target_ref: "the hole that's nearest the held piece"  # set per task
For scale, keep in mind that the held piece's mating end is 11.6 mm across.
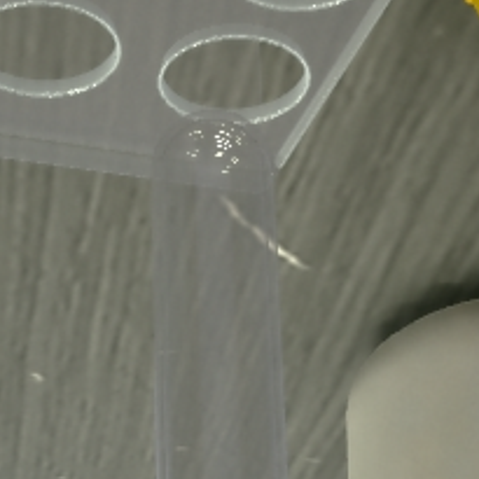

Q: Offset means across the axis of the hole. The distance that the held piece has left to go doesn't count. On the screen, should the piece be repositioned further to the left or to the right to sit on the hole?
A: It should be repositioned further to the right.

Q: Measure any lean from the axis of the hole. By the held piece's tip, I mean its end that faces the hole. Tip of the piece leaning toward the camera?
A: Yes
